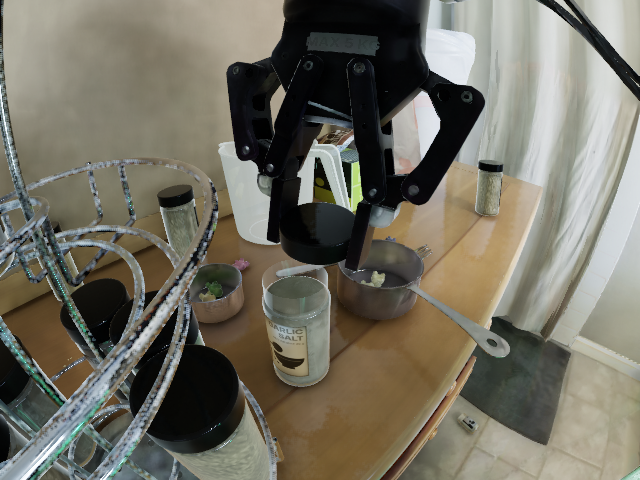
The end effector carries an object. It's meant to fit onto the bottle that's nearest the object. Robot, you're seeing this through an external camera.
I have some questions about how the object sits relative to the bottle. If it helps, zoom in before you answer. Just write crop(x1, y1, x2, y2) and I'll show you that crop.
crop(240, 200, 410, 370)
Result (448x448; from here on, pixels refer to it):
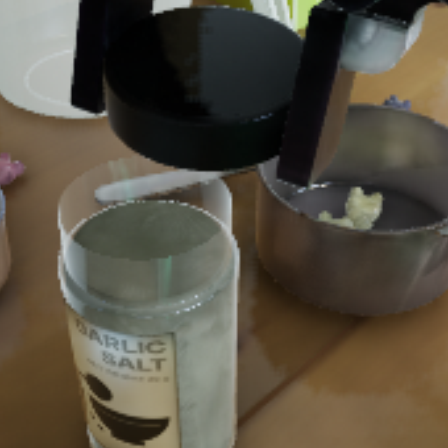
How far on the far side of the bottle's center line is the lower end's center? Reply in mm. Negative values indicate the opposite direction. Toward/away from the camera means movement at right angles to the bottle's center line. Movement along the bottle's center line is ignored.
4.3
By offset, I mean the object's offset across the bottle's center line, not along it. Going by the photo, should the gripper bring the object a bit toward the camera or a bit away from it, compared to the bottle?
A bit toward the camera, 4.3 mm.
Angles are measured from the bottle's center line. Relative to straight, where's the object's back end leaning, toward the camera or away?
It's leaning toward the camera.
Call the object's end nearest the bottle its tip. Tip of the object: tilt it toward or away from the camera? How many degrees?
Toward, 8°
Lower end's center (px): (208, 103)
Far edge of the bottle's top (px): (148, 200)
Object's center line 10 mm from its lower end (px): (209, 66)
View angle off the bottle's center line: 51°
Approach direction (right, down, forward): [0.01, 0.87, 0.49]
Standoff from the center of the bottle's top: 36.0 mm
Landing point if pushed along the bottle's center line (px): (210, 232)
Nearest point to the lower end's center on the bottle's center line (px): (138, 116)
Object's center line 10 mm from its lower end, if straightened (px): (208, 62)
